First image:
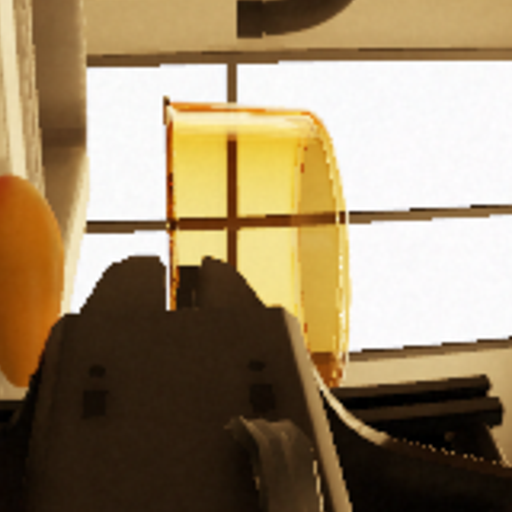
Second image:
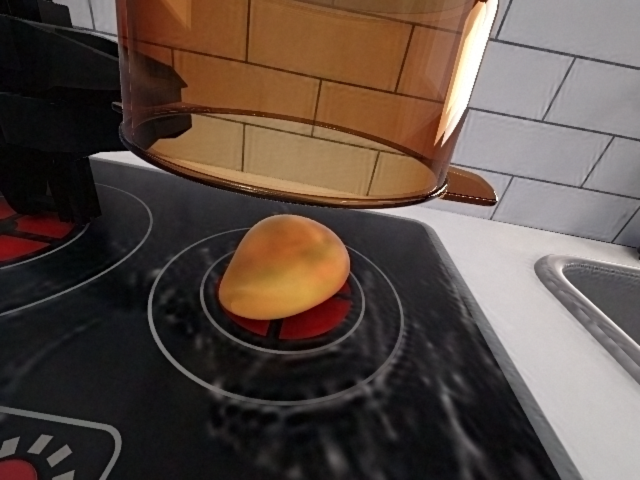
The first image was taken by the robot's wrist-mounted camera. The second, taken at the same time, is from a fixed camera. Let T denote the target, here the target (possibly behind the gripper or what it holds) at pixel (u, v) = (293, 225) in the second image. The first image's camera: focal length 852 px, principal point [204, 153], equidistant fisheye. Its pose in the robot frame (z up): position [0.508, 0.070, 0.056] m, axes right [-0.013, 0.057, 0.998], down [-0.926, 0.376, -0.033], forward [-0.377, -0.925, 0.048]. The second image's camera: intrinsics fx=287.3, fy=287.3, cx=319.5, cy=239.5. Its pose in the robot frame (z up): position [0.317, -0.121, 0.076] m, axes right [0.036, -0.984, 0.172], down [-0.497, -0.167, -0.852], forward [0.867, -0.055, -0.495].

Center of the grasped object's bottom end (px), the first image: [168, 267]
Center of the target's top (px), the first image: [63, 263]
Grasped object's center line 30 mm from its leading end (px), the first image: [288, 262]
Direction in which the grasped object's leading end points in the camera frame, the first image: [-1.00, 0.03, -0.05]
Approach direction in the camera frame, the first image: [-1.00, 0.03, -0.05]
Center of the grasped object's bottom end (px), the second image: [296, 145]
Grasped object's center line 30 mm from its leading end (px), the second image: [313, 17]
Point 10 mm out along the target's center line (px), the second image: [297, 198]
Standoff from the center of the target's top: 26.5 mm
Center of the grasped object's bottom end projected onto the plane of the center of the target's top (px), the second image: [286, 225]
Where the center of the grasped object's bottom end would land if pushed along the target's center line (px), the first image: [62, 270]
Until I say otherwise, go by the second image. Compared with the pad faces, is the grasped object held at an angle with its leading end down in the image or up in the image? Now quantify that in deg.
Down, 90 degrees
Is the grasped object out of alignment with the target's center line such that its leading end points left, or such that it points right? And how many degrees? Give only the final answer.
0 degrees
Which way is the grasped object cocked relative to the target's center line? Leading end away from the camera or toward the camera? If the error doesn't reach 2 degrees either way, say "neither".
neither
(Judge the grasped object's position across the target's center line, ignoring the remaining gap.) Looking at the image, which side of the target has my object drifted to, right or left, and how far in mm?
Left, 2.4 mm
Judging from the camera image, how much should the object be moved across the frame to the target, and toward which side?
2.4 mm toward the right
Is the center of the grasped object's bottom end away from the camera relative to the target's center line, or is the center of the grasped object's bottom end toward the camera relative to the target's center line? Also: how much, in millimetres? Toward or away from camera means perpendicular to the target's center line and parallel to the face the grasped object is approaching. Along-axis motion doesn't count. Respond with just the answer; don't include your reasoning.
Toward, 0.5 mm
